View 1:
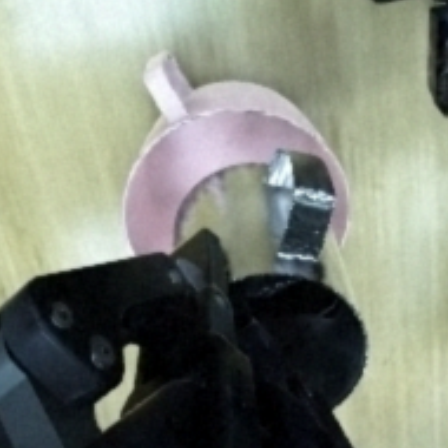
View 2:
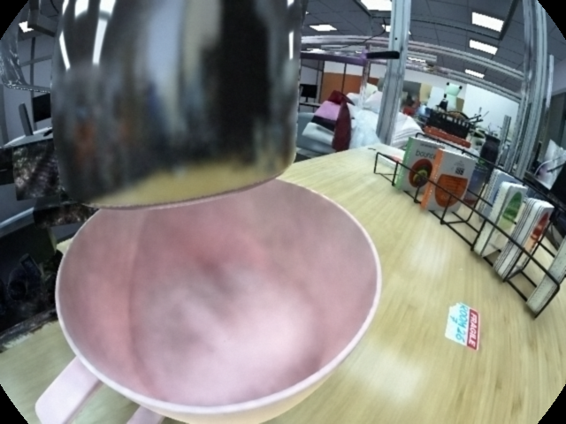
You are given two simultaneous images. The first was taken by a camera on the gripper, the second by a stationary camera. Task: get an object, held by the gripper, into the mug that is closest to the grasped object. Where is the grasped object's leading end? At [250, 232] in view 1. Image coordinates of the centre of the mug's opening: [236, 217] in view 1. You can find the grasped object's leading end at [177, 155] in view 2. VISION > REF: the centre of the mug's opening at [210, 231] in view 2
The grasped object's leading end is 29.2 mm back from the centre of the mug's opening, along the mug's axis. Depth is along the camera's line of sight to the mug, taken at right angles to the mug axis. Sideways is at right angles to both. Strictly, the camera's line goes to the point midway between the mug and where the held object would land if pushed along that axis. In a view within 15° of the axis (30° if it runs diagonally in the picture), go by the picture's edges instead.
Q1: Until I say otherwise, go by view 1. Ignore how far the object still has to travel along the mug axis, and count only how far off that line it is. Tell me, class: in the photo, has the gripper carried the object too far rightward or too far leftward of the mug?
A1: It has carried it too far rightward.

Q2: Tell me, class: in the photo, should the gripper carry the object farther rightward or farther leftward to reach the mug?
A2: It should carry it farther leftward.

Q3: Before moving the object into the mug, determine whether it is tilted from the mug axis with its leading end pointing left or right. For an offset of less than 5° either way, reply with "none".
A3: none

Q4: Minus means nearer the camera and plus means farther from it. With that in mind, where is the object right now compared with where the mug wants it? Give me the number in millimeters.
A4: -7.1 mm

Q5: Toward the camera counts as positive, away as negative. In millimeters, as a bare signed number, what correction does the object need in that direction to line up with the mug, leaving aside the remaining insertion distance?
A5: -7.1

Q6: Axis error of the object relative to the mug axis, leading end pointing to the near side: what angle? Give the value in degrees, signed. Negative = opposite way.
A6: -0.4
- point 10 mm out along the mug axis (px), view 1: [237, 227]
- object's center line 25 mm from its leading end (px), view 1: [255, 260]
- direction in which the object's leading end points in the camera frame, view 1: [-0.01, -0.34, 0.94]
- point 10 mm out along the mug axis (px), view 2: [208, 208]
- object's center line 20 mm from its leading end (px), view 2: [174, 93]
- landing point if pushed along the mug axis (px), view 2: [186, 230]
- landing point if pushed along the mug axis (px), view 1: [246, 204]

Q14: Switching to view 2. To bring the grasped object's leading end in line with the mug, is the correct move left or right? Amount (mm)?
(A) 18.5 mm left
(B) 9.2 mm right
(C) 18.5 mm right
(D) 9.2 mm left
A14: B

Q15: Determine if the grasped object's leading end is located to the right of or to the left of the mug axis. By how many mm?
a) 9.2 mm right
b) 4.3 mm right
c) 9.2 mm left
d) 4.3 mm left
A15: c
